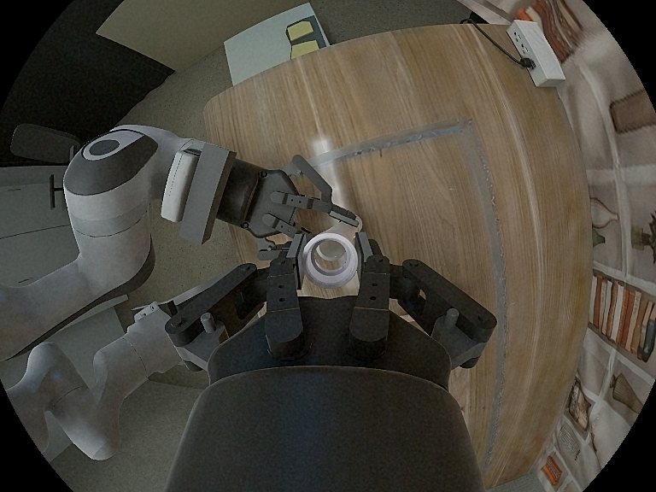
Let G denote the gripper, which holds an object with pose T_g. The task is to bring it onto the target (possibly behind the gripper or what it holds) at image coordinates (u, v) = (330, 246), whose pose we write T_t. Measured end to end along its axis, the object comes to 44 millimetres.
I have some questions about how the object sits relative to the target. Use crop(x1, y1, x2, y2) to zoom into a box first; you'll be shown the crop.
crop(280, 210, 380, 310)
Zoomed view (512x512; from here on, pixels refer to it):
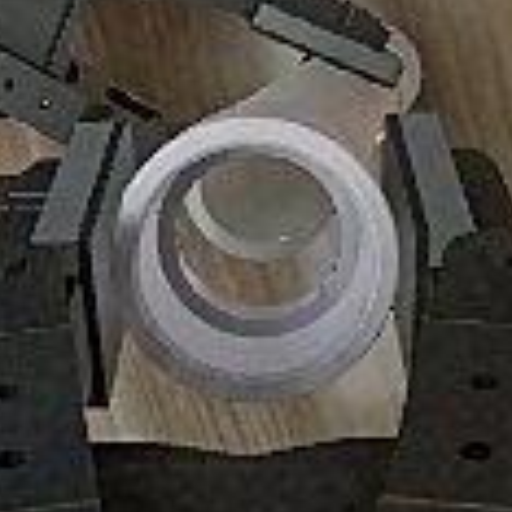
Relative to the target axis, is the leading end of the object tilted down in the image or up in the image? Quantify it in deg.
down, 5°
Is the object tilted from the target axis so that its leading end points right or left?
left
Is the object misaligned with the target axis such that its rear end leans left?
no
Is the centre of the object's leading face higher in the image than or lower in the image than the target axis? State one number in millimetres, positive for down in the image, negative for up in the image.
0
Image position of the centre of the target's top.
(258, 184)
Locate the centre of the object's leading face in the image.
(262, 216)
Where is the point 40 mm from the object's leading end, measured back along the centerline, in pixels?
(254, 257)
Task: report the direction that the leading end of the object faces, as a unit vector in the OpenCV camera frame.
[0.04, -0.10, 0.99]
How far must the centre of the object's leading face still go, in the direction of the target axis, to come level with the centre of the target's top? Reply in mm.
Unclear when looking along the axis: about 7 to 30 mm. A look from the side would settle it.
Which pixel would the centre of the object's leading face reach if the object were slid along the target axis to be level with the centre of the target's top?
(288, 186)
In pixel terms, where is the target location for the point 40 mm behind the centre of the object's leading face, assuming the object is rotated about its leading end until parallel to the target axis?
(203, 284)
